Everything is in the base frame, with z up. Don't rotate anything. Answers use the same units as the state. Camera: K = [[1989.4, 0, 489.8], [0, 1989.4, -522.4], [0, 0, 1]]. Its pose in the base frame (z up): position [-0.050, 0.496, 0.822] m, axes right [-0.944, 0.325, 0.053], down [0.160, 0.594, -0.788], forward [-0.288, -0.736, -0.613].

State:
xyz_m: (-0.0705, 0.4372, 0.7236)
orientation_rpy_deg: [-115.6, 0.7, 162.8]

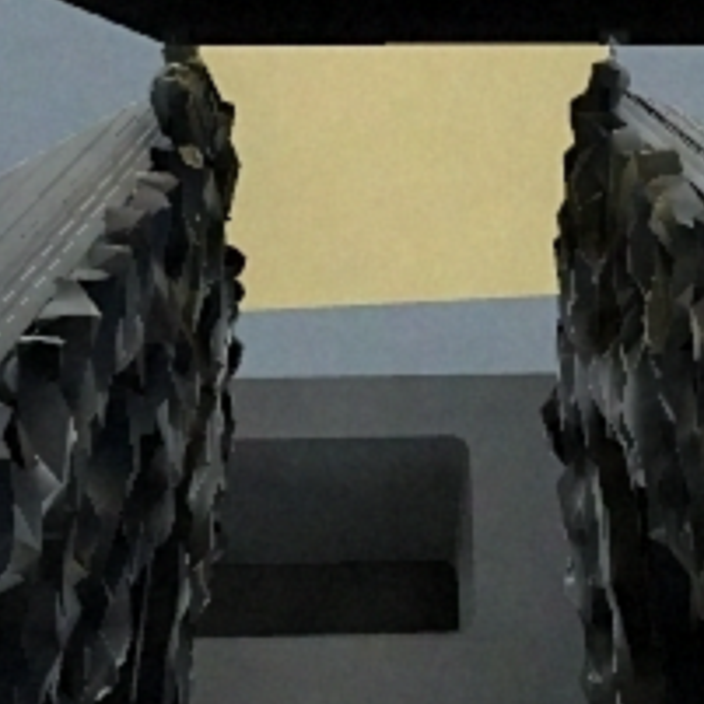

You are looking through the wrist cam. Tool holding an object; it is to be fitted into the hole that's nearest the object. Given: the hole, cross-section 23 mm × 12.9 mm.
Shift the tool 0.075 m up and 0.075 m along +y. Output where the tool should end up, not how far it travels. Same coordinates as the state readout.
(-0.0705, 0.5122, 0.7986)
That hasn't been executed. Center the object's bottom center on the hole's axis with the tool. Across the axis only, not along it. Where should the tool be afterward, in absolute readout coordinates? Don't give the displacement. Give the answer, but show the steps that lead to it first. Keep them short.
Now at (-0.0705, 0.4372, 0.7236)
Move by (0.0053, -0.0002, 0.0000)
x: -0.0705 + 0.0053 = -0.0652
y: 0.4372 - 0.0002 = 0.4370
z: 0.7236 + 0.0000 = 0.7236
=> (-0.0652, 0.4370, 0.7236)
